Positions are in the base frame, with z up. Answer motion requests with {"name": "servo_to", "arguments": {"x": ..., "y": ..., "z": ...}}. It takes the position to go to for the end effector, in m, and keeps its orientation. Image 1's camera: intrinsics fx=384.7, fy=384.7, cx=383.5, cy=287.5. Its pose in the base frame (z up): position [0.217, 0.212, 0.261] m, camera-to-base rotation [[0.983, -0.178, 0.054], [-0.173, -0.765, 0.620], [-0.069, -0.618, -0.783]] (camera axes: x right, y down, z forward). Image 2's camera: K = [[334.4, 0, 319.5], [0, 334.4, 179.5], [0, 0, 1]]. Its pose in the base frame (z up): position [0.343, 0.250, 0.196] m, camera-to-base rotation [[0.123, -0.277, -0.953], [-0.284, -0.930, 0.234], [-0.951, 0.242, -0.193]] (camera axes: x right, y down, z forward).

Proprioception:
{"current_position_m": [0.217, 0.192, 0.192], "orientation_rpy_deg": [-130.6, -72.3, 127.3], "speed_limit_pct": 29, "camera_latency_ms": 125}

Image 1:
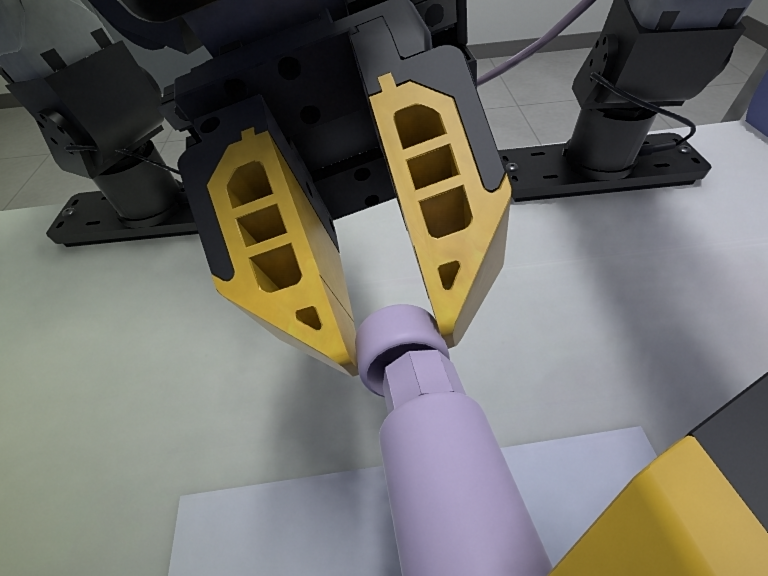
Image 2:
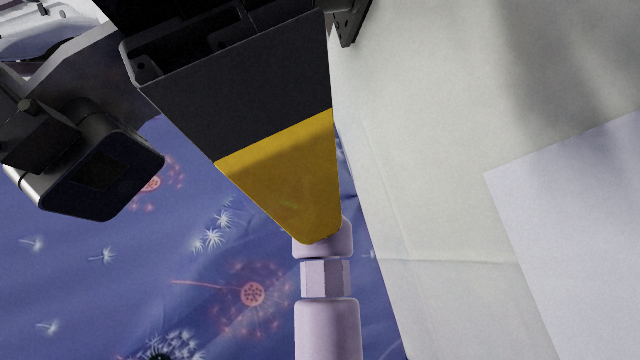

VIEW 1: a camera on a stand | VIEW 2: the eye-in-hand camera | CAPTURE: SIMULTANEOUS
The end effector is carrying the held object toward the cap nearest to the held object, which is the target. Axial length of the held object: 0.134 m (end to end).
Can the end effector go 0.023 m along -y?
{"name": "servo_to", "arguments": {"x": 0.217, "y": 0.169, "z": 0.192}}
